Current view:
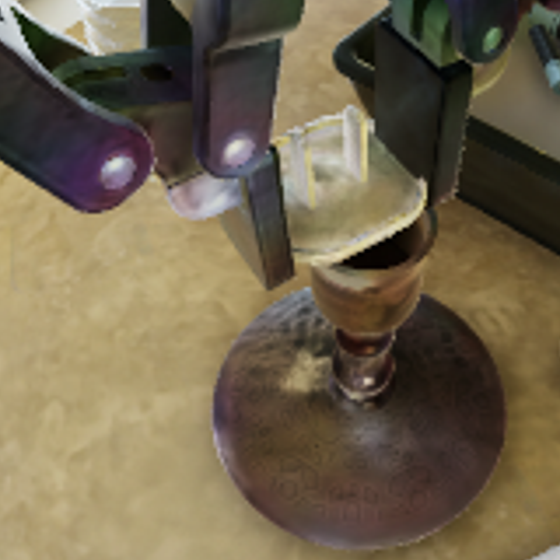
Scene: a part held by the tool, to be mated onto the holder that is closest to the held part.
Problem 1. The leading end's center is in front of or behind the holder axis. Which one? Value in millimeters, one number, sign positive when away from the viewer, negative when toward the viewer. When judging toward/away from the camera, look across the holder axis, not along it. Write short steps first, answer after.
Leading end at (331, 189), holder at (368, 220)
Gap along the axis ≈ 3.7 mm
Pushed straight on, it lands at (331, 200)
Its miss has a component of 18.9 px away from the viewer
Scale that way ≈ 3.58 px/mm
Offset = 18.9 / 3.58 = 5.3 mm
So: 5.3
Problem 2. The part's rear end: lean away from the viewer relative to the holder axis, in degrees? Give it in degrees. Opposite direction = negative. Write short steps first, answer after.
Leading end at (331, 189)
10 mm back along its center line: (329, 156)
If it were straight, that would be at (330, 155)
The difference has a component of 0.5 px toward the viewer
At about 3.53 px/mm, that's 0.5 / 3.53 = 0.1 mm
Its rear end leans asin(0.1 / 10) = 1° that way, so its leading end points away from the viewer
So: -1
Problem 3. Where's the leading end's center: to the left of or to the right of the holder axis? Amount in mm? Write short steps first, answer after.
Leading end at (331, 189), holder at (368, 220)
Gap along the axis ≈ 3.7 mm
Pushed straight on, it lands at (331, 200)
Its miss has a component of 37.2 px to the left
Scale that way ≈ 4.71 px/mm
Offset = 37.2 / 4.71 = 7.9 mm
So: Left, 7.9 mm
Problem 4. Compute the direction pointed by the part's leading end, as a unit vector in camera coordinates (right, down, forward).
[0.05, 0.56, 0.83]
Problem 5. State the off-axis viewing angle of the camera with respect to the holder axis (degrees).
40°
